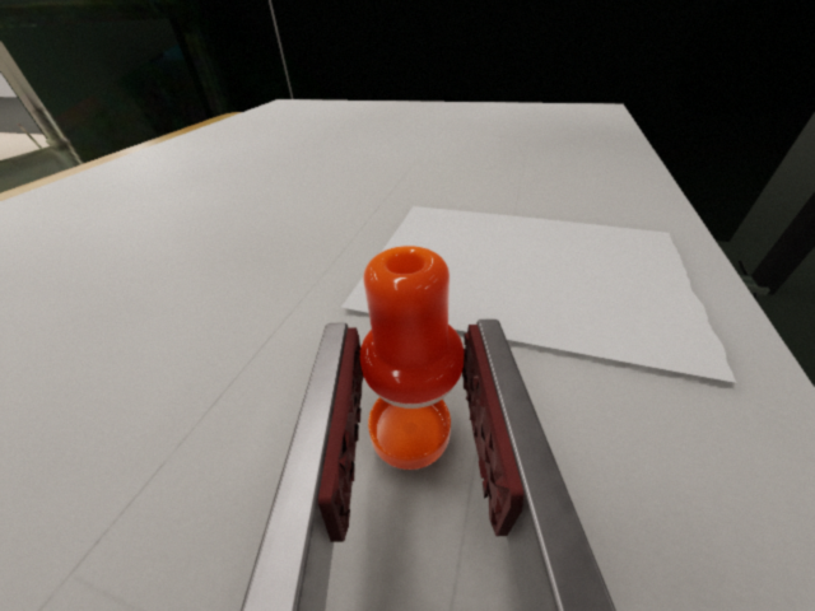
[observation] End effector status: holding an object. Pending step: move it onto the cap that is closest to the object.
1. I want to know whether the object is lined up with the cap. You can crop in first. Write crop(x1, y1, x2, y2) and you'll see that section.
crop(250, 230, 550, 530)
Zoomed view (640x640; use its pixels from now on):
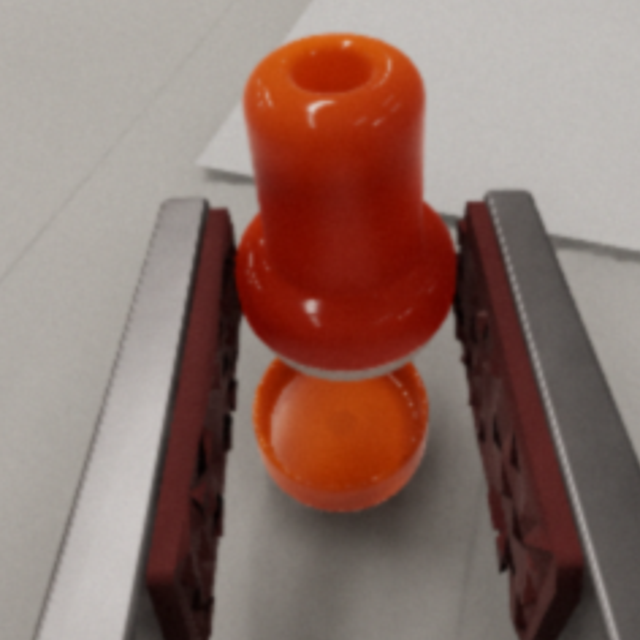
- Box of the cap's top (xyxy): [251, 329, 428, 490]
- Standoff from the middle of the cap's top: 21.0 mm
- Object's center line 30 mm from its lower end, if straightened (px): (338, 119)
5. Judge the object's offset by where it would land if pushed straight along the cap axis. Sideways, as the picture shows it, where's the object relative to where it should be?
Too far right
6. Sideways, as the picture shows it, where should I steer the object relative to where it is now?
Further left
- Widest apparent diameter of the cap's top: 177 px
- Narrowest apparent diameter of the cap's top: 160 px
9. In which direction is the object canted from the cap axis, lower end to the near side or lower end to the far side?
Near side
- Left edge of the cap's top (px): (251, 408)
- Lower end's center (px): (348, 309)
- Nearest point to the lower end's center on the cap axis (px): (333, 312)
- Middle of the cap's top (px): (340, 402)
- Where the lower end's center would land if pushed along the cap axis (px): (353, 400)
